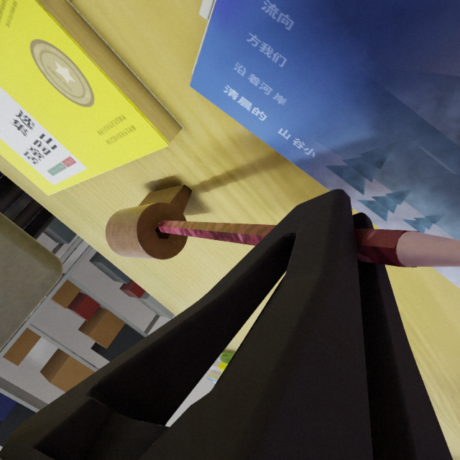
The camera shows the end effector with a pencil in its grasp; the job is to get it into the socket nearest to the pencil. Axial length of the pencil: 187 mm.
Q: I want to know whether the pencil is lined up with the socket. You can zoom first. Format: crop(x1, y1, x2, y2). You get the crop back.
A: crop(130, 180, 230, 280)
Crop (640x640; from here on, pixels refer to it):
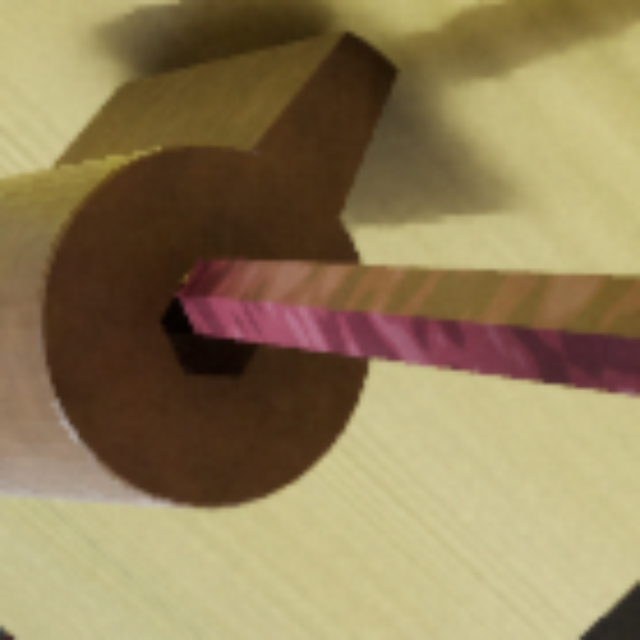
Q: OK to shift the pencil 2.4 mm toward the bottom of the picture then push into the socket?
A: Not yet. Tilt the pencil's back end 3° toward the top of the picture and 12° further from the camera, pivoting on its leading end. Then make that move, and push it straight in.
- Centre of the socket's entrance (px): [214, 325]
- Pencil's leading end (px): [219, 296]
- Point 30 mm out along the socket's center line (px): [392, 315]
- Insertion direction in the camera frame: [-0.57, 0.03, 0.82]
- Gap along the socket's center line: 3.1 mm
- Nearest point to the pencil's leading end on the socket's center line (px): [230, 324]
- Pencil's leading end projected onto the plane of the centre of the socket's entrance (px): [203, 298]
